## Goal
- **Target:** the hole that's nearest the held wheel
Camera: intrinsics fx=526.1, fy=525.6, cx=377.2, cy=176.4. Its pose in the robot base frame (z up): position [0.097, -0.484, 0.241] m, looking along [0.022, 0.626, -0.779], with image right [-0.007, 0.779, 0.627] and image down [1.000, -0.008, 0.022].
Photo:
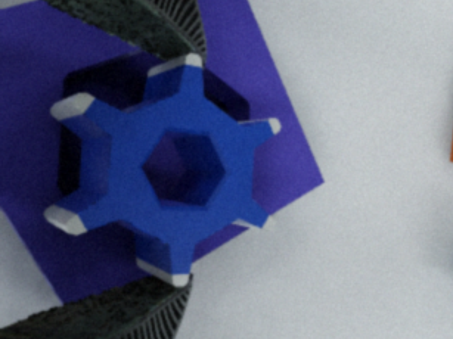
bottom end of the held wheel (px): (149, 167)
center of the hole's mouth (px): (164, 141)
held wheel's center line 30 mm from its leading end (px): (179, 169)
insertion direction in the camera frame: [-0.63, -0.02, 0.78]
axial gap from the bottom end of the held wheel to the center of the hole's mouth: 2.3 mm
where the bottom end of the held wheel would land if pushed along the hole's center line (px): (147, 167)
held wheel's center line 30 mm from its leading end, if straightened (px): (177, 168)
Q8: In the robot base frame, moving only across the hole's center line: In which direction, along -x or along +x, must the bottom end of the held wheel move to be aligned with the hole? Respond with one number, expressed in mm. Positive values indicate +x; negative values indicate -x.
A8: -9.6
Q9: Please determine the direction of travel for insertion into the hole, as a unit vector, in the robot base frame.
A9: [0.00, 0.00, -1.00]
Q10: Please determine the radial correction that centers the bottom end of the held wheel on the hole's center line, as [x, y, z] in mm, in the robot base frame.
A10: [-9.6, 5.8, 0.0]
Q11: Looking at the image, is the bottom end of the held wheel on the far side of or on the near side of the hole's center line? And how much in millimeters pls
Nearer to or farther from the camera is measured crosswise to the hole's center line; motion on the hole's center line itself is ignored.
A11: near side, 6.3 mm
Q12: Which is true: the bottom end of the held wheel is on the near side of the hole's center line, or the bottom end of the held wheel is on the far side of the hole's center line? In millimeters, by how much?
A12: near side, 6.3 mm
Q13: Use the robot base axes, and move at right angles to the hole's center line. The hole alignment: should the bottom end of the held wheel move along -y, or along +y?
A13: +y
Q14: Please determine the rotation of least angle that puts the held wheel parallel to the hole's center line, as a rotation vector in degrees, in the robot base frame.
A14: [1, -1, 0]
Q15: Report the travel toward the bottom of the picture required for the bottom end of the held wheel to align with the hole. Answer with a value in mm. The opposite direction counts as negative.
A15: -9.2
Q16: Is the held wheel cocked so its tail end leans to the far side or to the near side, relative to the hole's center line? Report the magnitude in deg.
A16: far side, 1°
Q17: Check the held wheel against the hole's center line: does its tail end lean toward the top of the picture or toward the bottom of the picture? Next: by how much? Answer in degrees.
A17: down, 1°
